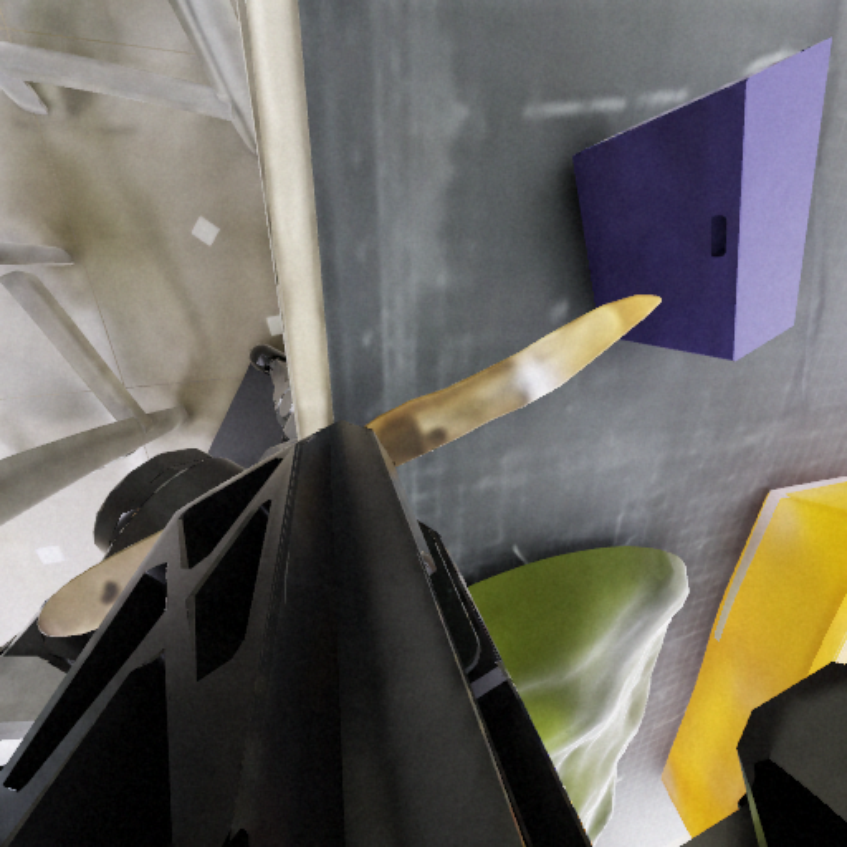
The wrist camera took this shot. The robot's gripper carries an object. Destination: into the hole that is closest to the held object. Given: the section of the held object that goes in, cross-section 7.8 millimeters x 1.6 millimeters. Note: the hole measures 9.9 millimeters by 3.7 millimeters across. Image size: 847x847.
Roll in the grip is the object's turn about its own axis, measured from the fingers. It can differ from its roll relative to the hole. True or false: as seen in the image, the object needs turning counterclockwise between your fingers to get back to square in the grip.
False
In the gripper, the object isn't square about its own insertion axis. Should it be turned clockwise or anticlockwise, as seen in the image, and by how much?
clockwise, 17°
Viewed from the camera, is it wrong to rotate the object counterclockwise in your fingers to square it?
Yes
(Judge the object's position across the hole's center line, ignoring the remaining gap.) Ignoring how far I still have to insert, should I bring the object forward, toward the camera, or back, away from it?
I should bring it back.
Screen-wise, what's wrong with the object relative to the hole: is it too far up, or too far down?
It's too far down on the screen.
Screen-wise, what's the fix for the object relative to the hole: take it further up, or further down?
Take it further up on the screen.
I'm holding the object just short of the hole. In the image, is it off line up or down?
down
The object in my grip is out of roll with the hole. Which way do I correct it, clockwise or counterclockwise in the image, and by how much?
Clockwise, by 21°.
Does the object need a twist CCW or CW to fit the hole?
It needs a 21° twist CW.
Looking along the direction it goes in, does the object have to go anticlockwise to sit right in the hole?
No
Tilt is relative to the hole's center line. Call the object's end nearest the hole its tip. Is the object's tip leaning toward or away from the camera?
It's leaning toward the camera.
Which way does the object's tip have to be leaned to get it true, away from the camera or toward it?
Away
